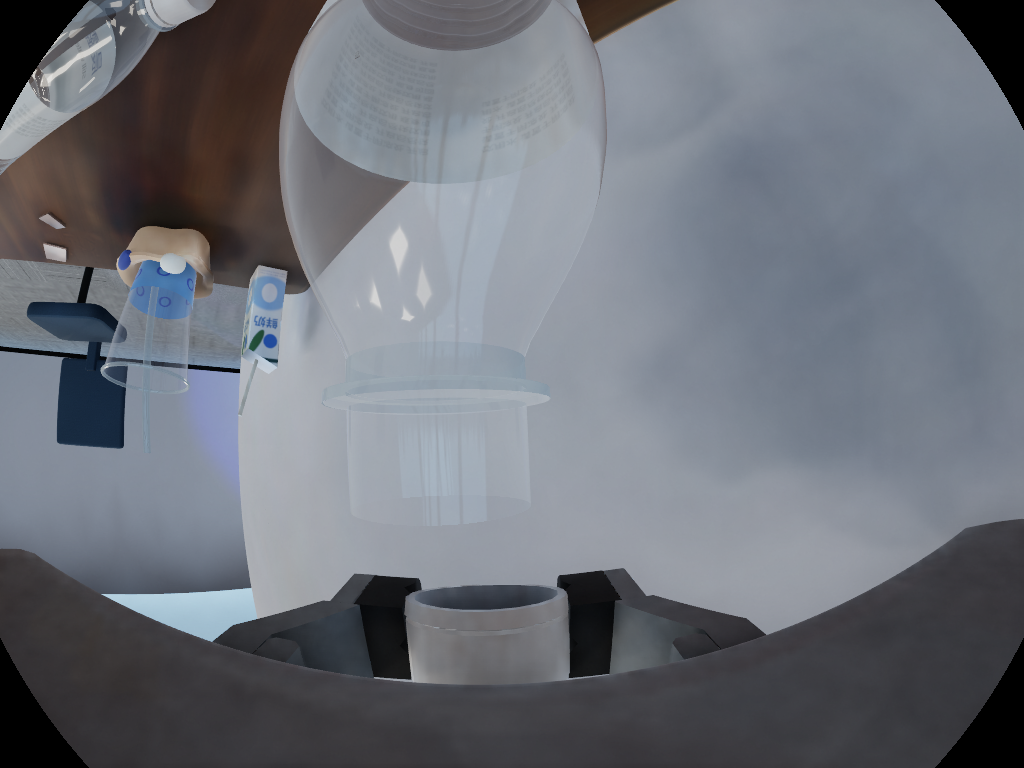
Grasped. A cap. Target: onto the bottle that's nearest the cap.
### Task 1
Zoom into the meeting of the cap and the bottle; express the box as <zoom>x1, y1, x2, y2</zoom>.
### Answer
<zoom>210, 280, 640, 710</zoom>
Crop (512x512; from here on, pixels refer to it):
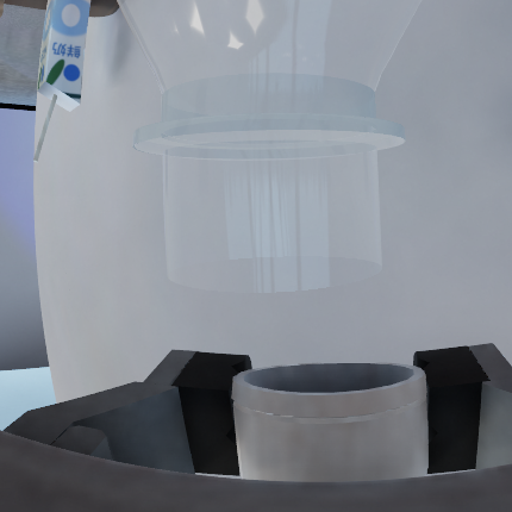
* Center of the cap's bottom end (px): [328, 375]
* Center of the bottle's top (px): [269, 152]
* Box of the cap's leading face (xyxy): [231, 361, 426, 395]
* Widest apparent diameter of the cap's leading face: 195 px
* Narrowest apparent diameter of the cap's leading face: 33 px
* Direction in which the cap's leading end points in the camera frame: [-0.05, -0.94, 0.35]
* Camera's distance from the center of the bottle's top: 5.8 cm
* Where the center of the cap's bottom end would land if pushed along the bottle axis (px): [317, 159]
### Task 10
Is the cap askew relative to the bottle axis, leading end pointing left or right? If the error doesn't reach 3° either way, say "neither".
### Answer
neither
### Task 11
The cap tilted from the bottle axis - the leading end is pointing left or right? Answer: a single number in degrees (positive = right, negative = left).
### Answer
+2
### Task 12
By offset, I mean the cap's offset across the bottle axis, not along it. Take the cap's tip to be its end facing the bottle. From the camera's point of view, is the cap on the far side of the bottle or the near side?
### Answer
The far side
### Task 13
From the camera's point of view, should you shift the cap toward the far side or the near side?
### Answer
The near side
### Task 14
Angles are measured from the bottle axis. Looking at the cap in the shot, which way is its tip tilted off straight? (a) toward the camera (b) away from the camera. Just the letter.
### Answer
b
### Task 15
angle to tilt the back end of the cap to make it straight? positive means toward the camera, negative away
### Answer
-12°
